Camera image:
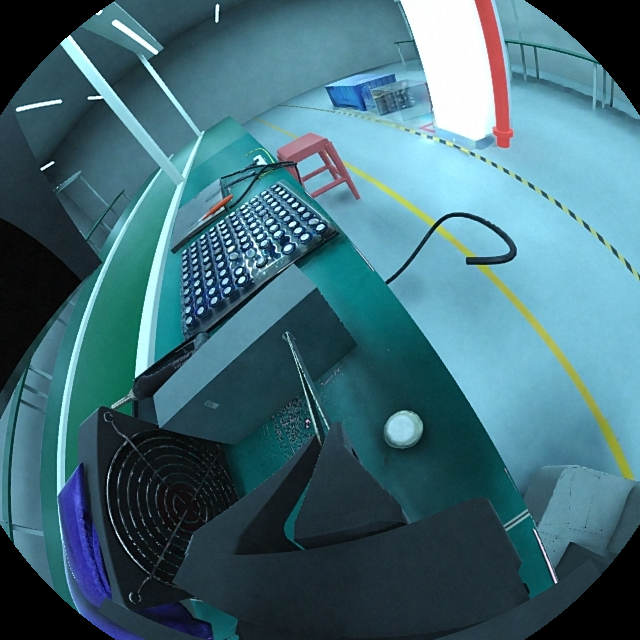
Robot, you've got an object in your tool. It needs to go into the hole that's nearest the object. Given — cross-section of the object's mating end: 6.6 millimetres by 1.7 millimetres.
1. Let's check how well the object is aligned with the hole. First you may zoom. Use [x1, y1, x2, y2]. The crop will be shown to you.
[240, 270, 340, 370]
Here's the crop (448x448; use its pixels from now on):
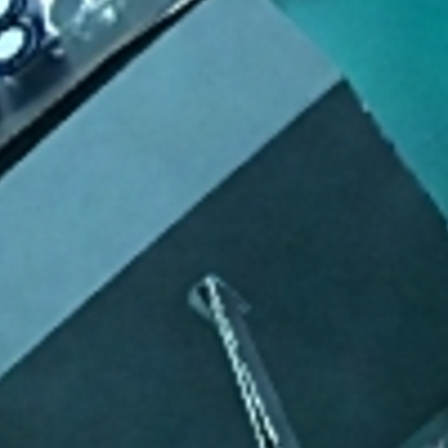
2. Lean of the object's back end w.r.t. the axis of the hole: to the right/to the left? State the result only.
left
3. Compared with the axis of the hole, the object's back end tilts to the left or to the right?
left
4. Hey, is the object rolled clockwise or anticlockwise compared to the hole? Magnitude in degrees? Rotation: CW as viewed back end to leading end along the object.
Hard to tell from this view: somewhere between 6 degrees clockwise and 27 degrees anticlockwise. A closer look or another angle would help.
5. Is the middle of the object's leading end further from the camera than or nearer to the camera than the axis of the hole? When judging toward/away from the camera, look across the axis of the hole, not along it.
nearer
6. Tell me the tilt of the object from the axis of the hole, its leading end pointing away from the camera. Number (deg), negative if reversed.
-11
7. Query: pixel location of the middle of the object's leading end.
(217,287)
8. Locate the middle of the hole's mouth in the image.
(217,302)
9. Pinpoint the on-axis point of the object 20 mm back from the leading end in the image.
(271,430)
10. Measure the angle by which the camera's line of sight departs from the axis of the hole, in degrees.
51 degrees
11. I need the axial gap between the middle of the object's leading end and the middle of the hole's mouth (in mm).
5 mm
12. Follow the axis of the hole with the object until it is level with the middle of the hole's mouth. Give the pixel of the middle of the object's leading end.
(200,262)
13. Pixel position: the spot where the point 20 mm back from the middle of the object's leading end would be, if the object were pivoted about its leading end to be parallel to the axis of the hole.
(296,397)
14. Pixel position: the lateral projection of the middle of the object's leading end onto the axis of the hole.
(234,326)
